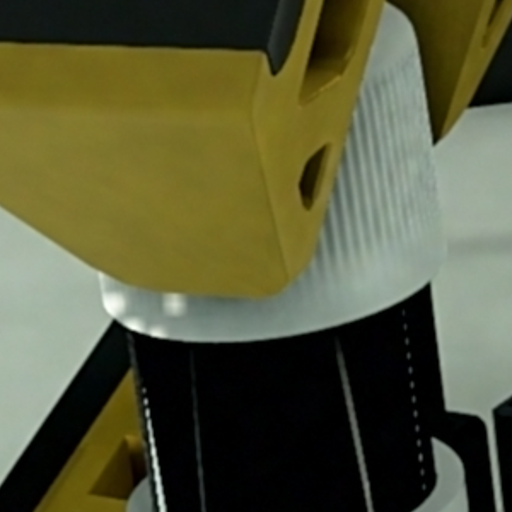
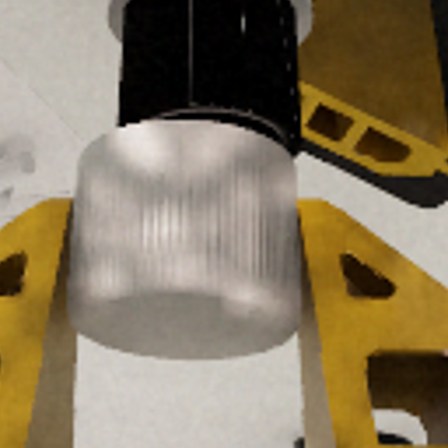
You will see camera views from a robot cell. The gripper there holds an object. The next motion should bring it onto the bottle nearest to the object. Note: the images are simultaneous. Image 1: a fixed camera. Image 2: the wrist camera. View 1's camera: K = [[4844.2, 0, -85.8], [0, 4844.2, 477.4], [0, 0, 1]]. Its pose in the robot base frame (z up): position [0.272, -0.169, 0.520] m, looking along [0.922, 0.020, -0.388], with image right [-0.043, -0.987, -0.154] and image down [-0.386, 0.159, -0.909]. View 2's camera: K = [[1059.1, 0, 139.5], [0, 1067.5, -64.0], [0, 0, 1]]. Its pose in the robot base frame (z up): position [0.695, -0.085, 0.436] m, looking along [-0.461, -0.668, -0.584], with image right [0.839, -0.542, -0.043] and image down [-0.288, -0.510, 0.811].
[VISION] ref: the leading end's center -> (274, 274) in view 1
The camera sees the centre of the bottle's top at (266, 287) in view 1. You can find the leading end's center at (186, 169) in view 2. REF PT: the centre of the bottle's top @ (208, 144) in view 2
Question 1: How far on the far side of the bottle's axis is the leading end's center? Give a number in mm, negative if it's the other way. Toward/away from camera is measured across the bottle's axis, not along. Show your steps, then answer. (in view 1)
View 1: leading end at (274, 274), bottle at (266, 287)
View 2: leading end at (186, 169), bottle at (208, 144)
Let g be the gap along the axis, d the offset away from view 1's camera, and s the offset to the right in view 1
s ≈ 0.8 mm
In view 1 it looks 0.9 mm out along the axis: 0.93 g + 0.36 d = 0.9
In view 2 it looks -2.8 mm across the axis (right is positive): 0.9 d + 0.44 s = -2.8
Solving: g = 2.3 mm, d = -3.5 mm
So: -3.5
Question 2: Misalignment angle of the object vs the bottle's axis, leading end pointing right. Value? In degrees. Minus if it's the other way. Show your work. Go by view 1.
Leading end at (274, 274)
10 mm back along its center line: (256, 156)
If it were straight, that would be at (258, 156)
The difference has a component of 2.1 px left
At about 12.8 px/mm, that's 2.1 / 12.8 = 0.2 mm
Its rear end leans asin(0.2 / 10) = 1° that way, so its leading end points right
So: 1
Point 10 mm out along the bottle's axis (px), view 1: (250, 171)
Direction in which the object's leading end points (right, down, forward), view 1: [0.17, 0.91, 0.38]
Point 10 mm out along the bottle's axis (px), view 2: (208, 223)
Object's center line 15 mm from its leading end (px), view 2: (184, 290)
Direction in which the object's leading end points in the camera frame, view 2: [0.04, -0.80, 0.60]
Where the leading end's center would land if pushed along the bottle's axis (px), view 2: (186, 152)
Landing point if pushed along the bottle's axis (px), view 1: (278, 302)
